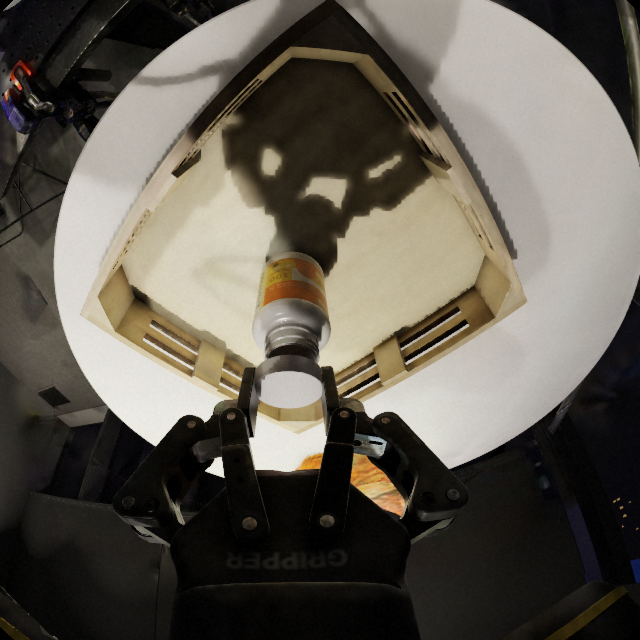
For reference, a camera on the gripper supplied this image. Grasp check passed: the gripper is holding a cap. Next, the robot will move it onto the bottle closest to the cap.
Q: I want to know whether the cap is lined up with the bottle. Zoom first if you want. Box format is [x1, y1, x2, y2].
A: [230, 300, 350, 420]
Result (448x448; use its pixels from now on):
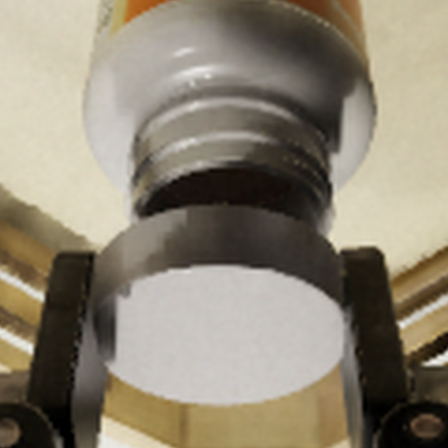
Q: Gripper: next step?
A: Swing the cap's back end 3 degrees towards the camera, pivoting on its leading end. Shift the cap 1.6 mm right and 8.0 mm away from the camera. Then push it straight on.
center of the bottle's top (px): [229, 230]
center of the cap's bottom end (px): [219, 284]
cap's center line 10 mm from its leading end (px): [220, 337]
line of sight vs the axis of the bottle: 49 degrees
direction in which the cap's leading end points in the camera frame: [-0.07, -0.70, 0.71]
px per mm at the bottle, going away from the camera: 3.7
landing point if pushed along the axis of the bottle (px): [220, 199]
